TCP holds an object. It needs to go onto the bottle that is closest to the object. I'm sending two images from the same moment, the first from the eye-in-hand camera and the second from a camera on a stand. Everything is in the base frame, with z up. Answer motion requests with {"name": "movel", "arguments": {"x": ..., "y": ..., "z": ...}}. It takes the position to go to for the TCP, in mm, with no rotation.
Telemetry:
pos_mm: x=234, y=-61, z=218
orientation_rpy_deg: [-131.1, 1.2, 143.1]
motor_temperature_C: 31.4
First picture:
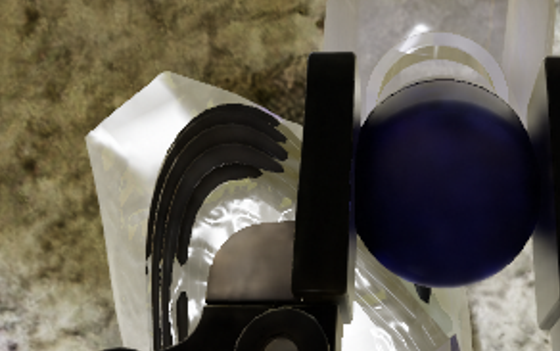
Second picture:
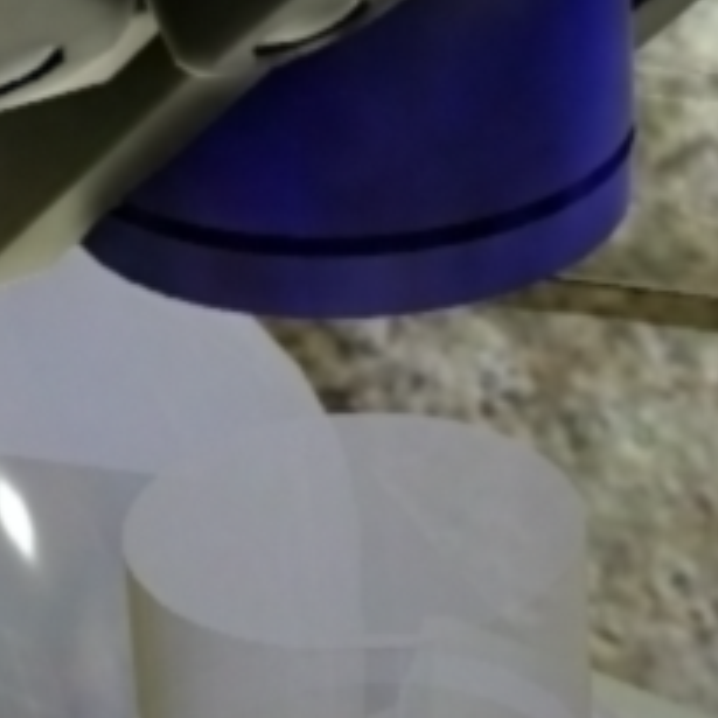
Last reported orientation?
[-131.1, 1.2, 143.1]
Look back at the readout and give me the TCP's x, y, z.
x=234, y=-61, z=218
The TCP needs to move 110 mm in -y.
{"name": "movel", "arguments": {"x": 234, "y": -171, "z": 218}}
